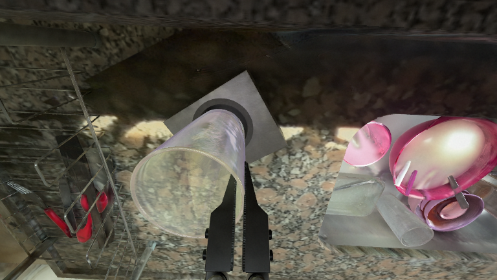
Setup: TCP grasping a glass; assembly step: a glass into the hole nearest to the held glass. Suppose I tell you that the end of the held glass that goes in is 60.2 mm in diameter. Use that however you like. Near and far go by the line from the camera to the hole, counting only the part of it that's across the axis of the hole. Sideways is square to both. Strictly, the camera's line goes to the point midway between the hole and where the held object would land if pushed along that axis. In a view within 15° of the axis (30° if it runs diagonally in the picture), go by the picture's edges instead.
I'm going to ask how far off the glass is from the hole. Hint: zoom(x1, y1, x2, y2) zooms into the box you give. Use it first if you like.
zoom(160, 80, 320, 240)
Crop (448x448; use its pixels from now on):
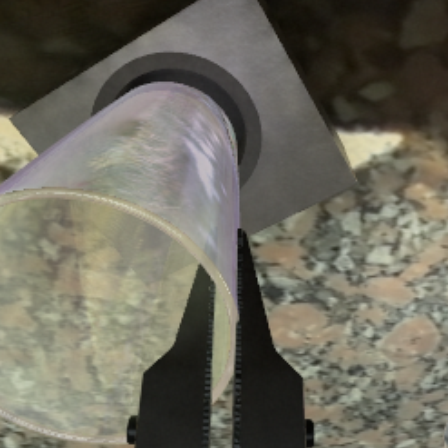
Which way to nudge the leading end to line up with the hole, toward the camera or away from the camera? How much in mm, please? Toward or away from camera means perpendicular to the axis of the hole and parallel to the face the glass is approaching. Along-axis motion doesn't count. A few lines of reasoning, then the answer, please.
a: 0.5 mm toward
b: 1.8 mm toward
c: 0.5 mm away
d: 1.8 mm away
Leading end at [170, 145], hole at [176, 137]
Gap along the axis ≈ 13.9 mm
Pushed straight in, it lands at [175, 133]
Its miss has a component of 3.7 px toward the camera
Scale that way ≈ 2.08 px/mm
Offset = 3.7 / 2.08 = 1.8 mm
Final answer: d
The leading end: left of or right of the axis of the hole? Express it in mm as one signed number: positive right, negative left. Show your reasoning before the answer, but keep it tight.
Leading end at [170, 145], hole at [176, 137]
Gap along the axis ≈ 13.9 mm
Pushed straight in, it lands at [175, 133]
Its miss has a component of 2.0 px left
Scale that way ≈ 2.3 px/mm
Offset = 2.0 / 2.3 = 0.9 mm
Final answer: -0.9
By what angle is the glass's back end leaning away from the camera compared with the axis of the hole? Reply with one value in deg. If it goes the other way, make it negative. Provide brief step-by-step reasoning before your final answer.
Leading end at [170, 145]
50 mm back along its center line: [143, 202]
If it were straight, that would be at [145, 205]
The difference has a component of 2.7 px toward the camera
At about 2.64 px/mm, that's 2.7 / 2.64 = 1.0 mm
Its back end leans asin(1.0 / 50) = 1° that way, so its leading end points away from the camera
Final answer: -1
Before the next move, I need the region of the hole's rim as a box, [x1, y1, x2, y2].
[106, 68, 246, 199]
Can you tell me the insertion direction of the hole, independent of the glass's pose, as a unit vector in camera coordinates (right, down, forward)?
[0.02, -0.43, 0.90]
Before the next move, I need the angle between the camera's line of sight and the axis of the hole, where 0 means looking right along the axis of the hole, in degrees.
24°
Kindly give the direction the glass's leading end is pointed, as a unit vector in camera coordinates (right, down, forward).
[0.03, -0.40, 0.91]
